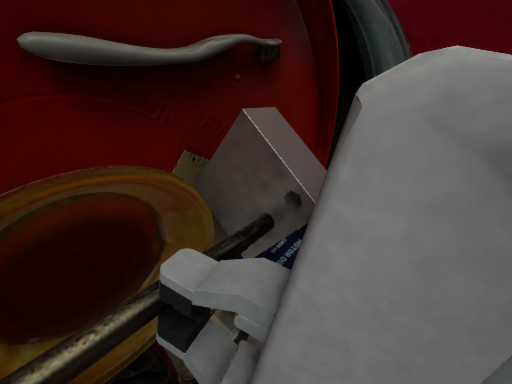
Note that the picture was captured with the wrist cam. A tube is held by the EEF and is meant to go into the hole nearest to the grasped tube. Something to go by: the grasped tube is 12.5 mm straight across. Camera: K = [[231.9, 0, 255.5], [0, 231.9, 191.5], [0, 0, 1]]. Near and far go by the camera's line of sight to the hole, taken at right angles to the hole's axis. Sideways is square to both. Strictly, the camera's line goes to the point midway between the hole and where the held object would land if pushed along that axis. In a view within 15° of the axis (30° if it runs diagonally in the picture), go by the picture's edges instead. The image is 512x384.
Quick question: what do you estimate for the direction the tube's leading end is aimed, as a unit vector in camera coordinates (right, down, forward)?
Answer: [0.63, -0.32, 0.71]
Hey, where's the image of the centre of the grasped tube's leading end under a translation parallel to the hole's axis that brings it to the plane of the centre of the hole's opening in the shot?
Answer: [270, 220]
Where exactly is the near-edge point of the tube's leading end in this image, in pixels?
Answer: [273, 218]
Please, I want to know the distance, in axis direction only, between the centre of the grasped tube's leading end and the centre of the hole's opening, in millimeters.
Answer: 2.7 mm
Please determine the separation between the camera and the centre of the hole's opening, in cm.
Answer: 16.4 cm
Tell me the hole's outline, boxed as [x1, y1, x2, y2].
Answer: [259, 212, 274, 230]
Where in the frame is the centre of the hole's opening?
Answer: [266, 221]
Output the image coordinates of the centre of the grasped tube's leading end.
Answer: [268, 221]
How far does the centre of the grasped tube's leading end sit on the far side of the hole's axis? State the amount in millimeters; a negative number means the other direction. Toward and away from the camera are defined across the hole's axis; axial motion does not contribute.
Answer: -3.9
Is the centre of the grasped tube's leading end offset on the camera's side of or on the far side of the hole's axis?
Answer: Camera's side
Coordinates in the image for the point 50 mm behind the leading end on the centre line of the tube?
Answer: [211, 260]
